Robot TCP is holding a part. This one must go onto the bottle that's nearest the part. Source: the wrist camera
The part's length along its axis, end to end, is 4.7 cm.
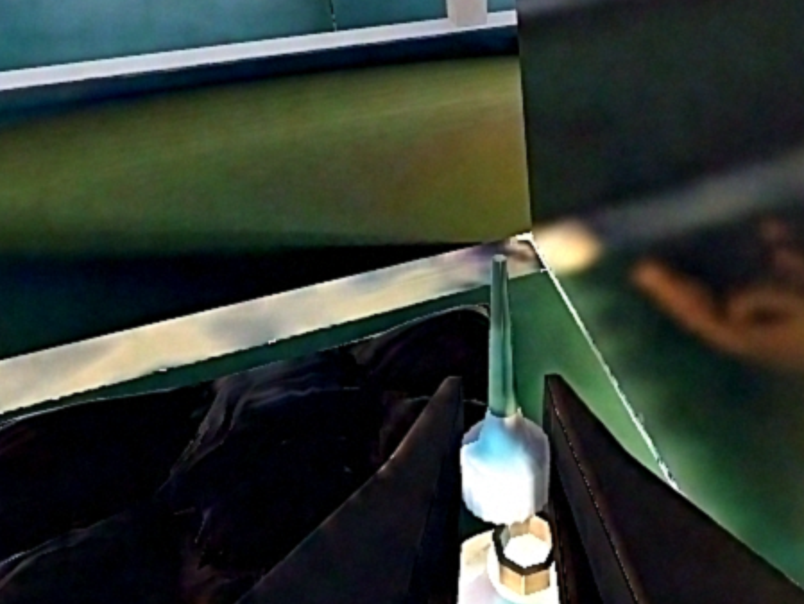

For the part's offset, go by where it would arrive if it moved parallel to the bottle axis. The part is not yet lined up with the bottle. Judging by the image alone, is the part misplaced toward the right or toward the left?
Toward the left
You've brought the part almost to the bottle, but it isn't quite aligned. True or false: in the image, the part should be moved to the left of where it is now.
False
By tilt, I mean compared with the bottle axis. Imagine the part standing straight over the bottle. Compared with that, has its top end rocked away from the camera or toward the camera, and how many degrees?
Away from the camera, 12.3 degrees.
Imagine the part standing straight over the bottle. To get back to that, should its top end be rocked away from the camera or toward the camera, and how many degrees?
Toward the camera, 12.3 degrees.
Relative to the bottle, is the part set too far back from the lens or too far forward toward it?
Too far back from the lens, 7.3 mm.
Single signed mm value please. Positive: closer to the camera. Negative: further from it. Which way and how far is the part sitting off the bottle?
-7.3
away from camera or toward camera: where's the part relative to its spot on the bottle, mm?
away from camera, 7.3 mm
